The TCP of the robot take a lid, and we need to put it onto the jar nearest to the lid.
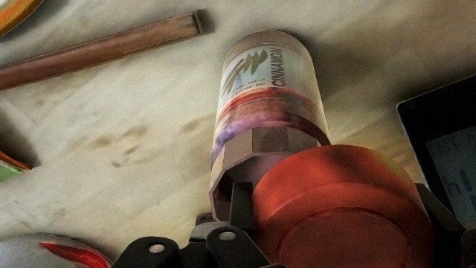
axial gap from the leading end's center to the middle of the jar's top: 18.1 mm
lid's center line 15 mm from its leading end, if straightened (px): x=338, y=248
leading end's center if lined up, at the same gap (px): x=274, y=237
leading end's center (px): x=332, y=214
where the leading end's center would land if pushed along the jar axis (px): x=325, y=180
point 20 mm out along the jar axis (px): x=274, y=241

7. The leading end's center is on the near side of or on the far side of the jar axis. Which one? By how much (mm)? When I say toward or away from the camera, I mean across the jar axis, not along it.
near side, 8.9 mm

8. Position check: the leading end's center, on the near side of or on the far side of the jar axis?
near side
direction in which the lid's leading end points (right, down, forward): [0.03, -0.50, 0.86]
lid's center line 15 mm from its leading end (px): x=339, y=246

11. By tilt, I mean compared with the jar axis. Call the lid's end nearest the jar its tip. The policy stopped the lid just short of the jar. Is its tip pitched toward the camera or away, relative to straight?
Its tip is pitched away from the camera.

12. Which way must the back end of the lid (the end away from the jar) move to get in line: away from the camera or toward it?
Away from the camera

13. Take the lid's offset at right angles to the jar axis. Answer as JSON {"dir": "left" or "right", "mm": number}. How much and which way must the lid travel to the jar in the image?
{"dir": "left", "mm": 20.9}

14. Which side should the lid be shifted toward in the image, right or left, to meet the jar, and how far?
Left, 20.9 mm
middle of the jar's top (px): x=273, y=202
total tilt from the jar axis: 4 degrees
